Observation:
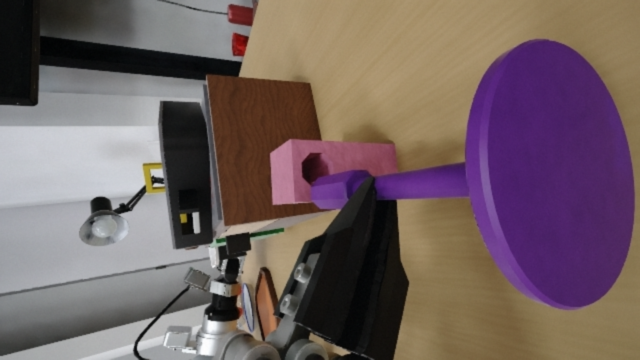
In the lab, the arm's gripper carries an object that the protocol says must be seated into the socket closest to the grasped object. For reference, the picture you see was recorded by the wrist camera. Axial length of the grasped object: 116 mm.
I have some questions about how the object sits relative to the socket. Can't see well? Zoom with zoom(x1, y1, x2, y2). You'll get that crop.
zoom(280, 70, 430, 220)
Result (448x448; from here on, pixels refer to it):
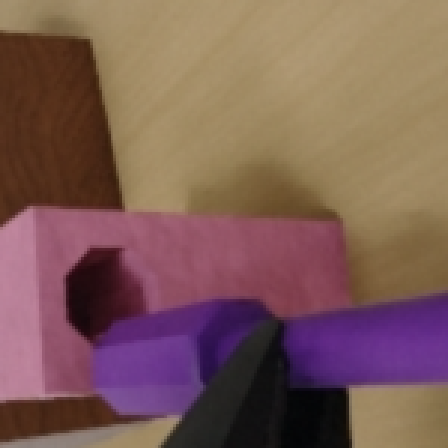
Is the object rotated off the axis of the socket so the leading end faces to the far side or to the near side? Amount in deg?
2 deg to the far side
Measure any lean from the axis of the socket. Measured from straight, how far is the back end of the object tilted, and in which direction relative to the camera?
2°, toward the camera
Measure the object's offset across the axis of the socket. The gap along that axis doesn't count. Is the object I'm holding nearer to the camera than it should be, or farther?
It's nearer than it should be.
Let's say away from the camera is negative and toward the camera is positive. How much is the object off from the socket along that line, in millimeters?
+4.5 mm
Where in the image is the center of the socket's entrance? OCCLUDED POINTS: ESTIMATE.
(113, 298)
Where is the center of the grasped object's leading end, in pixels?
(132, 367)
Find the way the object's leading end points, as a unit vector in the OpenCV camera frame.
[-0.41, 0.08, 0.91]
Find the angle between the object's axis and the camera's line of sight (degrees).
25
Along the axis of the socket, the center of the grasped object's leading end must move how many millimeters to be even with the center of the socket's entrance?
10.2 mm
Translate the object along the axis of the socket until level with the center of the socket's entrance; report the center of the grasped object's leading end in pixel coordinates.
(110, 370)
